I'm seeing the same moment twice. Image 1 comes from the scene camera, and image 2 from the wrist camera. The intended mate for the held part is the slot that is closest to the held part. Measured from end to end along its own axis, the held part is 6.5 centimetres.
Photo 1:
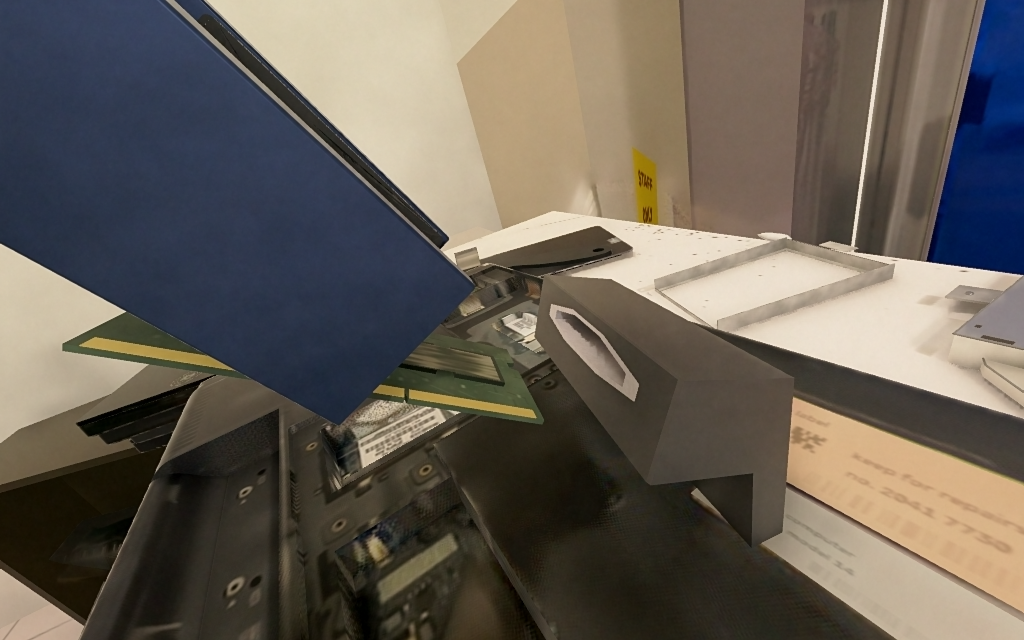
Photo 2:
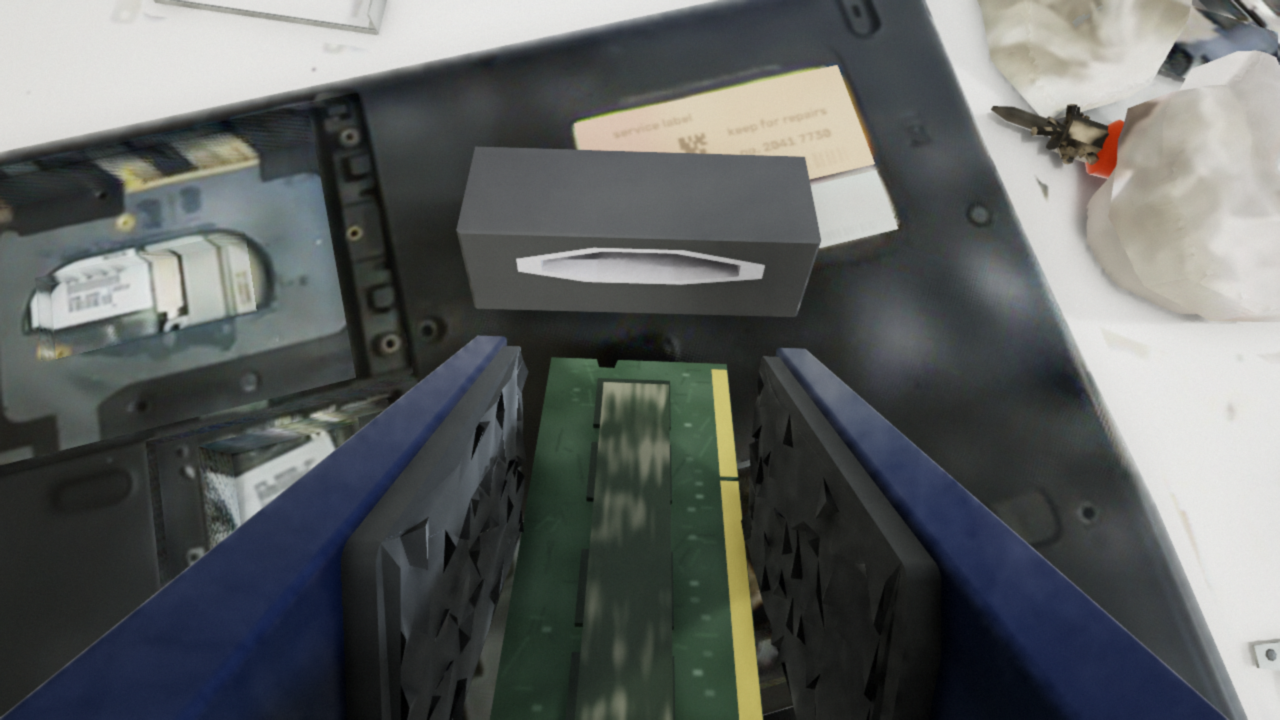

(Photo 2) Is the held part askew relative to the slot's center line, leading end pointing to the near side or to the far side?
far side

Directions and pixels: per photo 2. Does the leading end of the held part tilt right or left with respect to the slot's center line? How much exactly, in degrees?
0.8° right

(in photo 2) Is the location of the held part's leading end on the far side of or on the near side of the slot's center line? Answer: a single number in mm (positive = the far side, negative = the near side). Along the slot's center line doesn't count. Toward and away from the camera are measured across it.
+9.6

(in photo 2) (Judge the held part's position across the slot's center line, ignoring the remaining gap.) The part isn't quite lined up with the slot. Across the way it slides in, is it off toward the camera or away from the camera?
away
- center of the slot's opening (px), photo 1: [584, 339]
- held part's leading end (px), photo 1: [521, 380]
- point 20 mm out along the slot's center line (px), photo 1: [493, 339]
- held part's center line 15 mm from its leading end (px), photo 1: [453, 367]
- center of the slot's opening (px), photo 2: [640, 266]
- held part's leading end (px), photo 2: [639, 363]
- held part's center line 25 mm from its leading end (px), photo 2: [635, 482]
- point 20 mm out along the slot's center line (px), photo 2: [639, 365]
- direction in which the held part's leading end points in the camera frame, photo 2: [0.02, -0.66, 0.75]
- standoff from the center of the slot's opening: 12.7 mm
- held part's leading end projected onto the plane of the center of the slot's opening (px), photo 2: [639, 304]
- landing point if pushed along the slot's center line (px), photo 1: [576, 379]

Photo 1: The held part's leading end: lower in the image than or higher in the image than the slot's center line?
lower

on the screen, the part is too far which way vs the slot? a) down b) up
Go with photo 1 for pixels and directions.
a

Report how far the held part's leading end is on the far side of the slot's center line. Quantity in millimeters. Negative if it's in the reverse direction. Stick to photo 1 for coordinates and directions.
+4.3

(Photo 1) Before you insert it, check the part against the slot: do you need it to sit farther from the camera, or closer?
Closer
